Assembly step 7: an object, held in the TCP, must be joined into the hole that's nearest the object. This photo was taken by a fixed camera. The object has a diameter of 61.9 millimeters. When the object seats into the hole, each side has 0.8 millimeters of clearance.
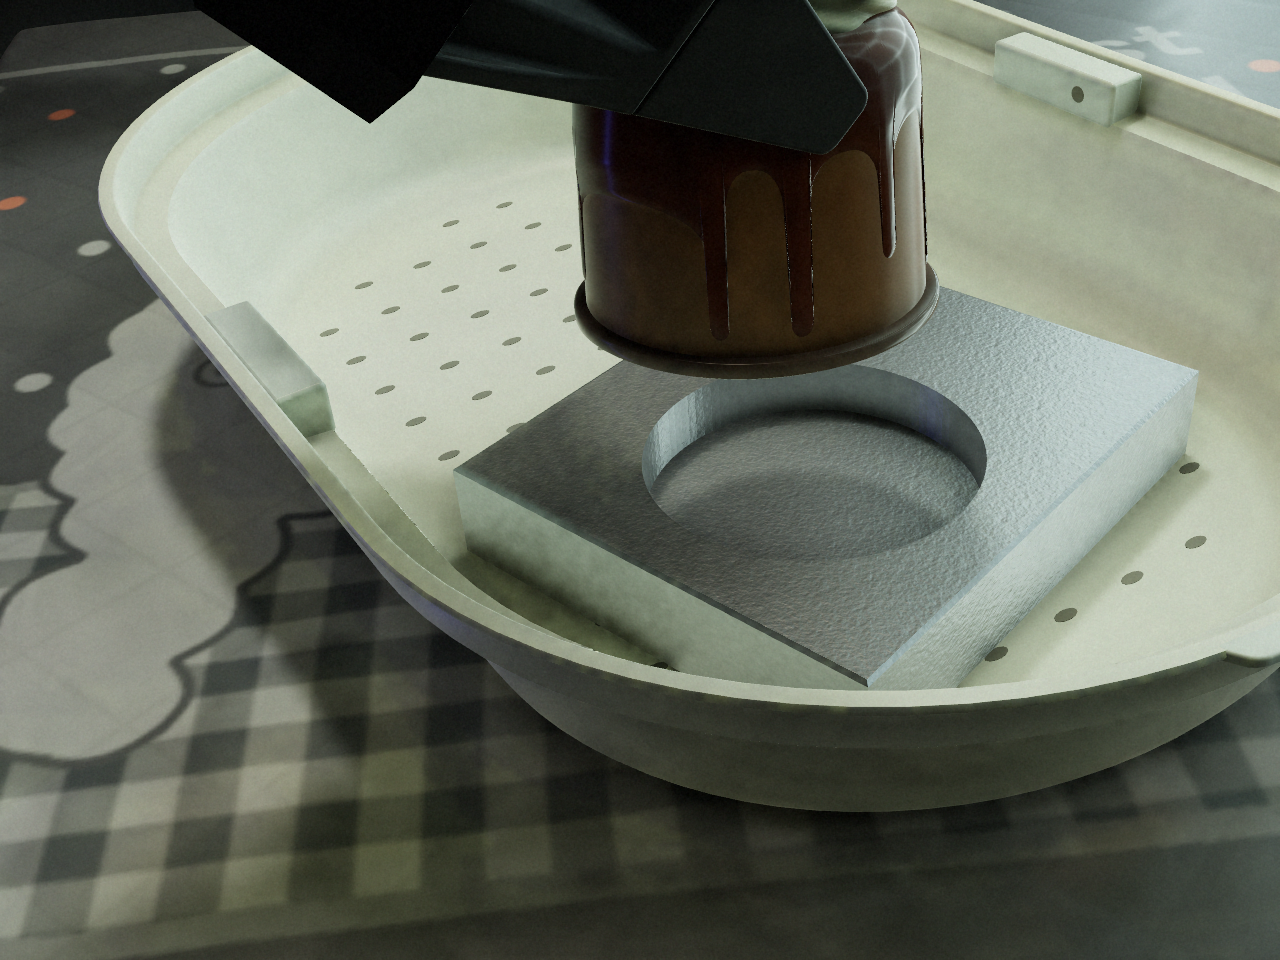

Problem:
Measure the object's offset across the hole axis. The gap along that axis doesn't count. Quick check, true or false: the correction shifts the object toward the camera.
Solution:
False
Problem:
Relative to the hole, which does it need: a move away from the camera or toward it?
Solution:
away
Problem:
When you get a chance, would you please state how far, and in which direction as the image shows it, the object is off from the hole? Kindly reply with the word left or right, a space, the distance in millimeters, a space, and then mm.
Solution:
left 9.5 mm
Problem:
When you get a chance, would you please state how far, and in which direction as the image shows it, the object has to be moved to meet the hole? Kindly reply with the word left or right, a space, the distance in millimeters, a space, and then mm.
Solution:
right 9.5 mm
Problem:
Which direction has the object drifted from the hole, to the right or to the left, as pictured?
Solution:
It has drifted to the left.
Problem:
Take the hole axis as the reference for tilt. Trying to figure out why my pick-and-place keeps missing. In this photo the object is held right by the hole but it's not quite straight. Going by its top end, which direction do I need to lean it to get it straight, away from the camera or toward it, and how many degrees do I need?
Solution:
Toward the camera, 7°
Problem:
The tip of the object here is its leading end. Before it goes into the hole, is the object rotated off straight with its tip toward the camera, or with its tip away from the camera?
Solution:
It's rotated with its tip toward the camera.
